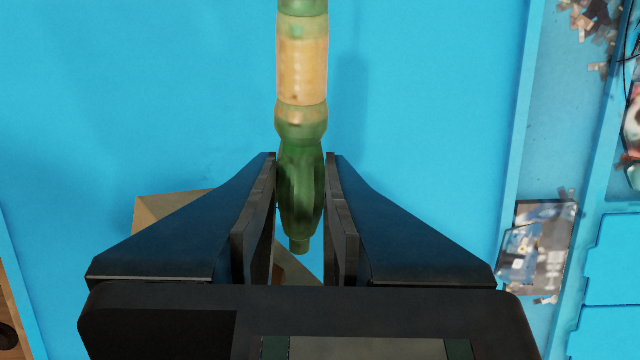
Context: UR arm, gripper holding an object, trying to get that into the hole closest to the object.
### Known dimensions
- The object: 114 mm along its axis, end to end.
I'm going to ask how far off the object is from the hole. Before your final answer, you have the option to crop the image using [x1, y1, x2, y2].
[180, 60, 480, 360]
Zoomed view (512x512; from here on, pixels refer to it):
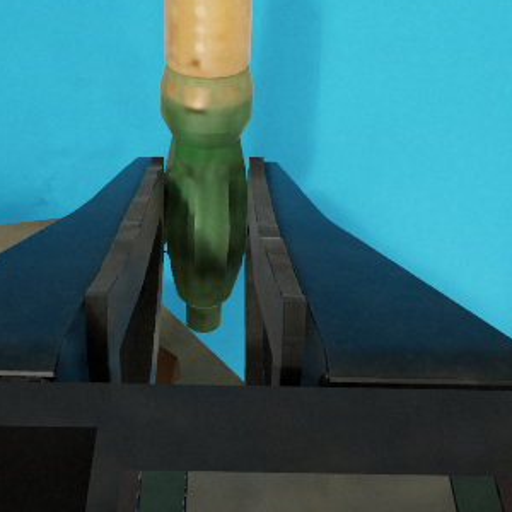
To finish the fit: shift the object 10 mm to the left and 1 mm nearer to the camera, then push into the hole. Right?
No. Swing the object's back end 12° to the right and 9° further from the camera, pivoting on its leading end. Then make that move, and slide it straight in.
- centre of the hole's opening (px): (138, 363)
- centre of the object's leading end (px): (203, 322)
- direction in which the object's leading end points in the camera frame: [-0.03, 0.84, 0.54]
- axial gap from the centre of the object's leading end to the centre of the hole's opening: 12 mm
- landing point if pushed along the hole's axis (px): (189, 372)
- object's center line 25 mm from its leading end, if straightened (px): (236, 208)
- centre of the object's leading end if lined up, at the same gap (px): (151, 312)
